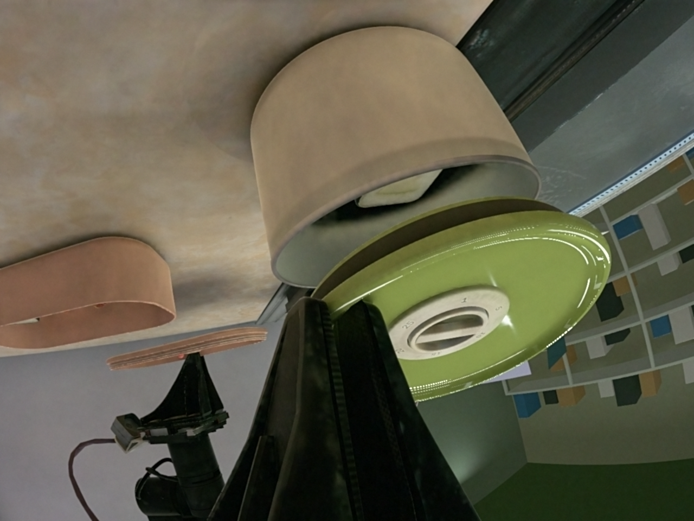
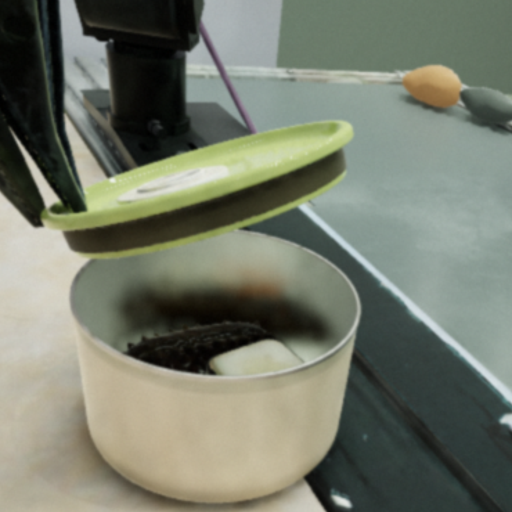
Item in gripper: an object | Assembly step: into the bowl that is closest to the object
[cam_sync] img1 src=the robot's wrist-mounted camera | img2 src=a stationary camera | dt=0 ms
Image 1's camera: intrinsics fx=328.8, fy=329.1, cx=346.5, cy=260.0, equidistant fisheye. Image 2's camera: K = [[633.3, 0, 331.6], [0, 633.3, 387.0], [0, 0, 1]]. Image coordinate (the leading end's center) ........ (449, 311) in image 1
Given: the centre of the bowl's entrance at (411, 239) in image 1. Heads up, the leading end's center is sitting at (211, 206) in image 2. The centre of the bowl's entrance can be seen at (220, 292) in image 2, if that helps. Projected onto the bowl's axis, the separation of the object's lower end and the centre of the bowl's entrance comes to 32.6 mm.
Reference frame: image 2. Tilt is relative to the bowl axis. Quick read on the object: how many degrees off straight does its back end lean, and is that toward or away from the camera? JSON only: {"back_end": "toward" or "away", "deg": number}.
{"back_end": "away", "deg": 13.0}

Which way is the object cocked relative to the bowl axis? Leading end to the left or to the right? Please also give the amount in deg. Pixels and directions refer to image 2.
21.1 deg right

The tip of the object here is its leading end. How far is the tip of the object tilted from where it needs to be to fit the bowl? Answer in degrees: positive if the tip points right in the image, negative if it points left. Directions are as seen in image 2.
+21.1°

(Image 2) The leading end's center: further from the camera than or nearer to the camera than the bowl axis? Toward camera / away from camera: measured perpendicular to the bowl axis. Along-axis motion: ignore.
Further

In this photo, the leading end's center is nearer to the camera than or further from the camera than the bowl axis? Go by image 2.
Further

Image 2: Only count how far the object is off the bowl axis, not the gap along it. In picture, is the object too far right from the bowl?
No
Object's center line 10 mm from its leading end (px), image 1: (458, 334)
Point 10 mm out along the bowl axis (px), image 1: (419, 262)
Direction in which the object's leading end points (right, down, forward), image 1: [-0.15, -0.75, 0.64]
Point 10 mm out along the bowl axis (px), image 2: (221, 270)
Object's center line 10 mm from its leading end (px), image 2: (202, 180)
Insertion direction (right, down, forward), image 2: [-0.15, 0.78, 0.61]
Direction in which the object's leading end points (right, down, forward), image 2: [0.24, 0.85, 0.46]
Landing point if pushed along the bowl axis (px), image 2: (208, 281)
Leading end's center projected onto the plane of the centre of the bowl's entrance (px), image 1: (421, 230)

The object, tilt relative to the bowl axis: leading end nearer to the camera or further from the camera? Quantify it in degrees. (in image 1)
24.6 deg further

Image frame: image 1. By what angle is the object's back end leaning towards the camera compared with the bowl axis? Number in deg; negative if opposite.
24.6
